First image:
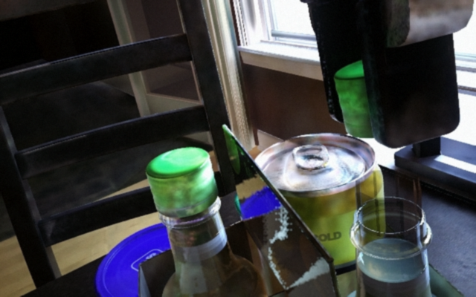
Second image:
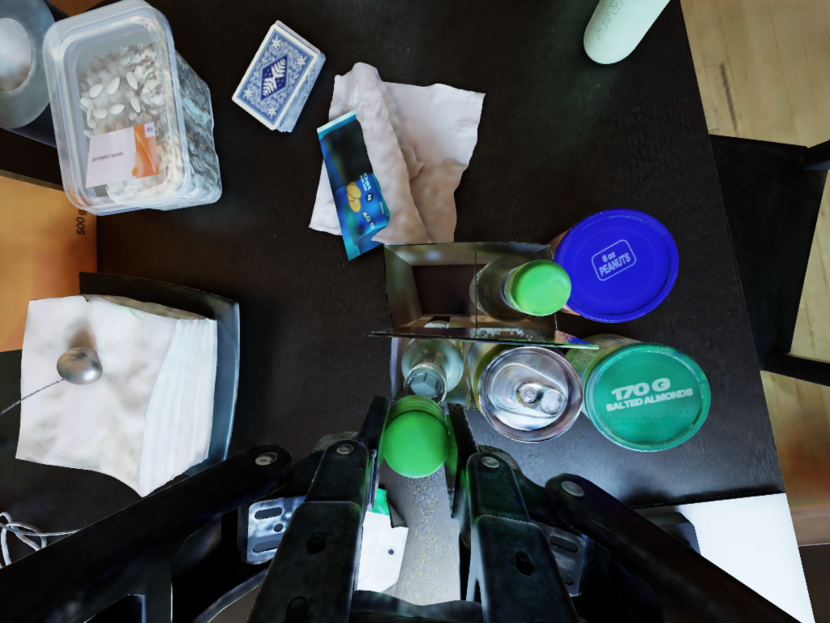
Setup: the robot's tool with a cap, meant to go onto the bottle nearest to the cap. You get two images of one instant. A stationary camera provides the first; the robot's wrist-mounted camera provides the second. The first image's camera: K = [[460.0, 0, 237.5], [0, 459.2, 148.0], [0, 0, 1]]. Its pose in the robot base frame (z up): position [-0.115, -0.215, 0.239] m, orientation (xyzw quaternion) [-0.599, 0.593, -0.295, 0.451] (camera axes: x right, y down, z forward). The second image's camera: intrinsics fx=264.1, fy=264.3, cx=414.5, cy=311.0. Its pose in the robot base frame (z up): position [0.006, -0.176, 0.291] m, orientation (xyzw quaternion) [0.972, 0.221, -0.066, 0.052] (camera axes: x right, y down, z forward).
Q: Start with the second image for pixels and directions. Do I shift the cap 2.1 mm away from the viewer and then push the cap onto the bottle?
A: Not yet. That move goes the wrong way. Swing the cap's tail end 7° to the left and 7° away from the viewer, pivoting on its leading end. Move the cap 2.1 mm toward the viewer. Then push it straight on.
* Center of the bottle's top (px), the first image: (387, 184)
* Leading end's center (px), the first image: (390, 121)
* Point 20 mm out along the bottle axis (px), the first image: (384, 126)
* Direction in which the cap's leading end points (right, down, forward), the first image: [0.30, 0.91, 0.30]
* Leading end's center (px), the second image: (415, 424)
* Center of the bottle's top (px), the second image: (421, 399)
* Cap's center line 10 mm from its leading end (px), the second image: (415, 434)
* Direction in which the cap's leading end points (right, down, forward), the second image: [0.00, 0.00, 1.00]
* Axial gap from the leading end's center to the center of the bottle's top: 20.9 mm
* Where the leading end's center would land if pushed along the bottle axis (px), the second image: (421, 403)
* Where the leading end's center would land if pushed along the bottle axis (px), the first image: (392, 182)
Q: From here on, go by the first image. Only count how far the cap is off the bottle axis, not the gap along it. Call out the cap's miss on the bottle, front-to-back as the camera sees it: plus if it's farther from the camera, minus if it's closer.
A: +1.4 mm
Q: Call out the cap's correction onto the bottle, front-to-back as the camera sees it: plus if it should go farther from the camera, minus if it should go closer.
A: -1.4 mm
